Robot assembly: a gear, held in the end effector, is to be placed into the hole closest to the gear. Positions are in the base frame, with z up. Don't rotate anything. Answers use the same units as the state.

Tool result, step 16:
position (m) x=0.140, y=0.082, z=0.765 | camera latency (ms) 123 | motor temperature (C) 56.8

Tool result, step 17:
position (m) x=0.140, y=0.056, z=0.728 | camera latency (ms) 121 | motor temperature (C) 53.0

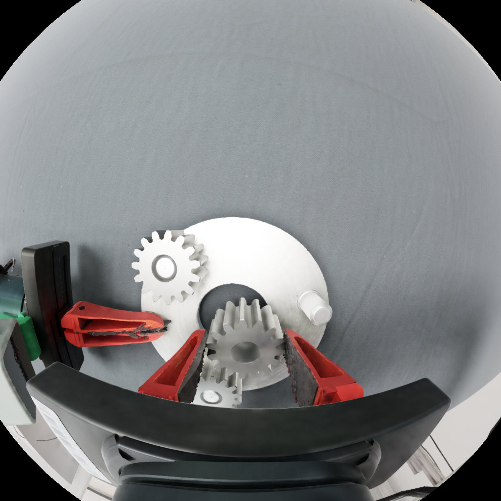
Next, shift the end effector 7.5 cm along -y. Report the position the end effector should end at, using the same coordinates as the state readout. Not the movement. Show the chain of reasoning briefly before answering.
Now at x=0.140, y=0.056, z=0.728
Move by x=0.000, y=-0.075, z=0.000
x: 0.140 + 0.000 = 0.140
y: 0.056 - 0.075 = -0.019
z: 0.728 + 0.000 = 0.728
Answer: x=0.140, y=-0.019, z=0.728
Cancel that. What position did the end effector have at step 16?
x=0.140, y=0.082, z=0.765
